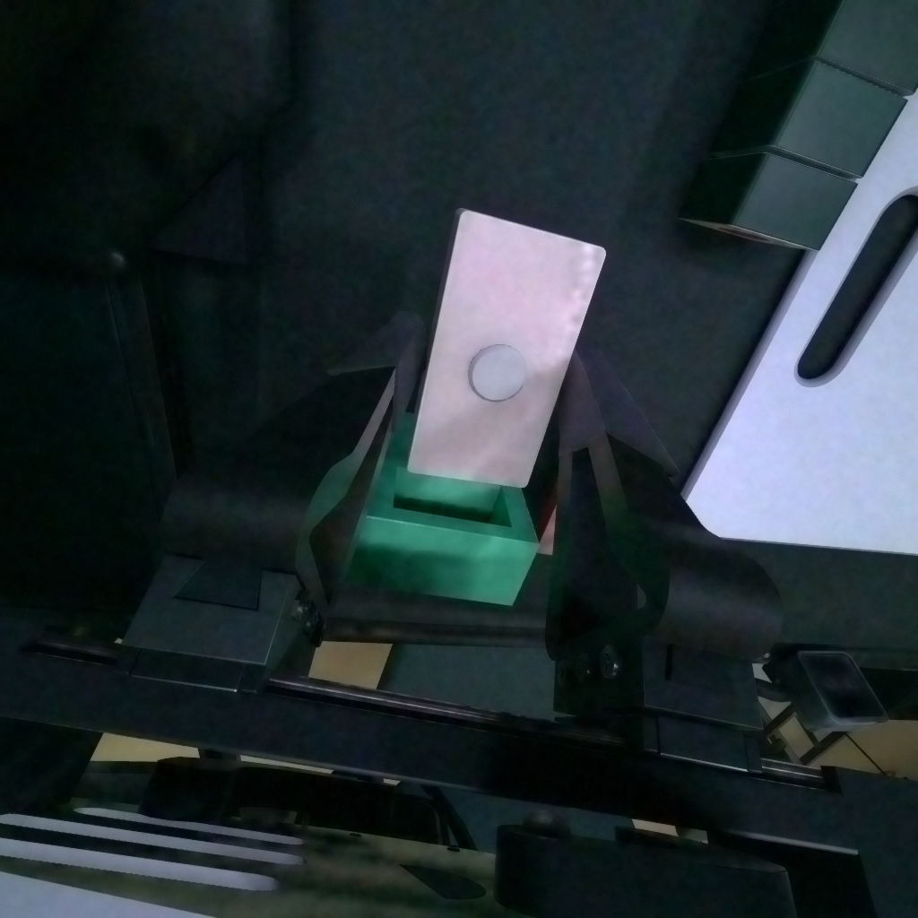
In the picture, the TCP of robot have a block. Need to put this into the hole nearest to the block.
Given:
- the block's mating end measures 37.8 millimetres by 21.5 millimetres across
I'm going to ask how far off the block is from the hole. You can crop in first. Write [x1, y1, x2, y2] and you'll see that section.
[240, 200, 770, 730]
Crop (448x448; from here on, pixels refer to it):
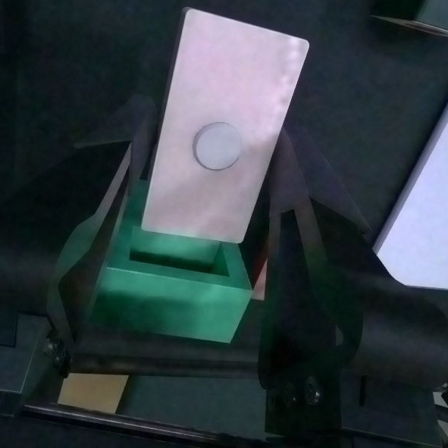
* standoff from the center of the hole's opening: 20 mm
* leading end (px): (188, 223)
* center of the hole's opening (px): (179, 250)
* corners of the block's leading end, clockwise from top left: (142, 201), (229, 217), (238, 246), (140, 230)
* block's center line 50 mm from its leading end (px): (225, 93)
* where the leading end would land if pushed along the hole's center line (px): (175, 264)
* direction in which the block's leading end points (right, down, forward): [-0.23, 0.84, 0.48]
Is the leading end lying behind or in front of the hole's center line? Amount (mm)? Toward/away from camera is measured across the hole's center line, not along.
in front, 11 mm
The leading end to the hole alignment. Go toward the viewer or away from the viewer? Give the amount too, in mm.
away, 11 mm
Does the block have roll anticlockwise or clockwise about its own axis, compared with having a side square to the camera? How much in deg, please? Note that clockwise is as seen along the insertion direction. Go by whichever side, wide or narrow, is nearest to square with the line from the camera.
anticlockwise, 12°
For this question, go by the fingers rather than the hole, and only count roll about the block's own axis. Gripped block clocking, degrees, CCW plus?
+5°
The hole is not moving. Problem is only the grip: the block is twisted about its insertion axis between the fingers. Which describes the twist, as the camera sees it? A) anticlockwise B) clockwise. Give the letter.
A
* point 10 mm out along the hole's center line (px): (184, 231)
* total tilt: 1°
